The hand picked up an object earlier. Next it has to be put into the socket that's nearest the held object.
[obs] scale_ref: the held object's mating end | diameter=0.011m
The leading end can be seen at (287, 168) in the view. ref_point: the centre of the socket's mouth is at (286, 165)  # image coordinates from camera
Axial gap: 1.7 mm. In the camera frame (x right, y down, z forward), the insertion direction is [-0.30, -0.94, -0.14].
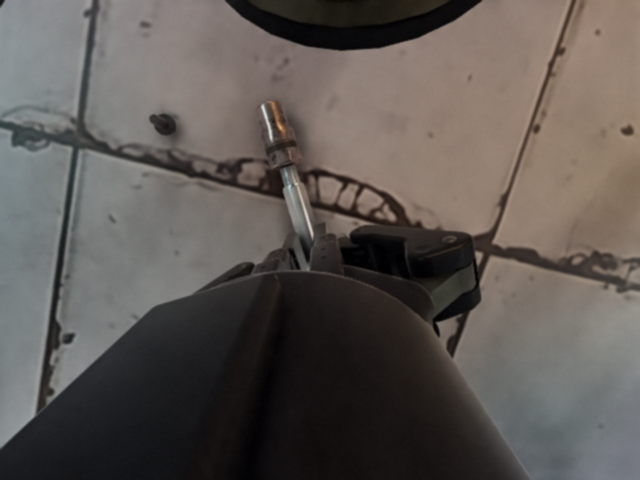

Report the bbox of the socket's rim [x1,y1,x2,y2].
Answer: [277, 162, 295, 168]
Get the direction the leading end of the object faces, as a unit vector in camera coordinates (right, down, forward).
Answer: [-0.29, -0.95, -0.06]
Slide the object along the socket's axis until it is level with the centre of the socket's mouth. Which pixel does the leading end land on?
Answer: (286, 165)
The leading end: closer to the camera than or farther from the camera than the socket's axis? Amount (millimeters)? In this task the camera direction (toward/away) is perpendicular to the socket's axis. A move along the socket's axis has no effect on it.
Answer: Unclear from this view: somewhere between 4.0 mm closer and 13.0 mm farther. I'd look again from closer, or from another side.
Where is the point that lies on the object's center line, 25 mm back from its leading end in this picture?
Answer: (298, 204)
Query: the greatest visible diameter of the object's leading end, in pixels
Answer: 16
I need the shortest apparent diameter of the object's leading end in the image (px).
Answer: 4
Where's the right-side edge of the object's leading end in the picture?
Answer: (295, 166)
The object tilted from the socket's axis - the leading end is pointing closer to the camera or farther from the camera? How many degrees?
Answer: 4 degrees farther
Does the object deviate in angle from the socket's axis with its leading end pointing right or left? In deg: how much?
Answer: 1 degree right
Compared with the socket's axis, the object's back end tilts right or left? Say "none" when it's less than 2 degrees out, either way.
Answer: none
